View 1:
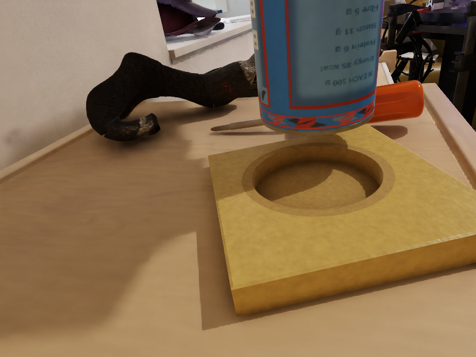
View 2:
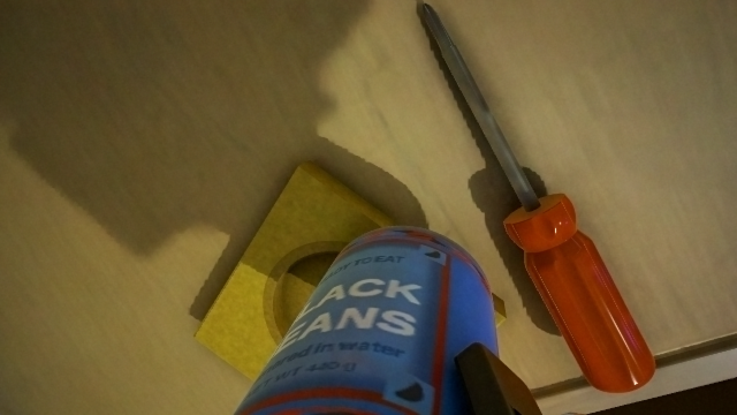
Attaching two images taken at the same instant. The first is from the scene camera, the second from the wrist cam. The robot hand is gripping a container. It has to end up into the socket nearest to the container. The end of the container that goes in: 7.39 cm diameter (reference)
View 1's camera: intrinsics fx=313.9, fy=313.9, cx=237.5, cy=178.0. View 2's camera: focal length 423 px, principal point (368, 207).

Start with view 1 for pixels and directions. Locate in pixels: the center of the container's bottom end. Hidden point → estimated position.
(314, 114)

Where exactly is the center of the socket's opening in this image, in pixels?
(314, 172)

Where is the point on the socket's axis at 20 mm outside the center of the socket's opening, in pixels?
(313, 141)

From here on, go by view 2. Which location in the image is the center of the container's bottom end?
(406, 303)

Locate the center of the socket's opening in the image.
(339, 317)

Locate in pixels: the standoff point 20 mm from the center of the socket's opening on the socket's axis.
(327, 340)

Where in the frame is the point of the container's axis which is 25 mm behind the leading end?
(397, 337)

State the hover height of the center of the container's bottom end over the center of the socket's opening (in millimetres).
20

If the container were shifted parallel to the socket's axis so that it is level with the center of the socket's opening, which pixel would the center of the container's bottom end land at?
(411, 281)

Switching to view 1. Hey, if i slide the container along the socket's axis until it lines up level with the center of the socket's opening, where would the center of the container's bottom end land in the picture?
(315, 141)

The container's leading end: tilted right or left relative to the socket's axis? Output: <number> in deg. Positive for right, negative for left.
-1

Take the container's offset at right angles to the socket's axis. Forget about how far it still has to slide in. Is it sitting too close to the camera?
No

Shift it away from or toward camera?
Toward
